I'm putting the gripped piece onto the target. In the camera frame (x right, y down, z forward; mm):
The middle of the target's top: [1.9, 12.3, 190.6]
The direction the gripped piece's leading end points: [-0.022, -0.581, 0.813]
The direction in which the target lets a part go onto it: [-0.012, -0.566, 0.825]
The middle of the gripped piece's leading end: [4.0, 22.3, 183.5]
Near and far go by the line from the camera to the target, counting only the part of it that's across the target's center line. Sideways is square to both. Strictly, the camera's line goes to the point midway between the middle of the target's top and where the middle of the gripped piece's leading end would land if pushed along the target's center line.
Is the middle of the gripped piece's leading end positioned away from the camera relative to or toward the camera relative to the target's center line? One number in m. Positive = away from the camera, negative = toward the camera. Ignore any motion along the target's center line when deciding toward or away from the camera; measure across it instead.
+0.0043

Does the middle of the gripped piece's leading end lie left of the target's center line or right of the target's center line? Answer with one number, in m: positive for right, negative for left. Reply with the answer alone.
+0.0018

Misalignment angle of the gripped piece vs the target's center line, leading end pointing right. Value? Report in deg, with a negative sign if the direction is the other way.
-1

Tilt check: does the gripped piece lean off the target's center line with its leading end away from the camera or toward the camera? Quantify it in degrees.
1 deg toward
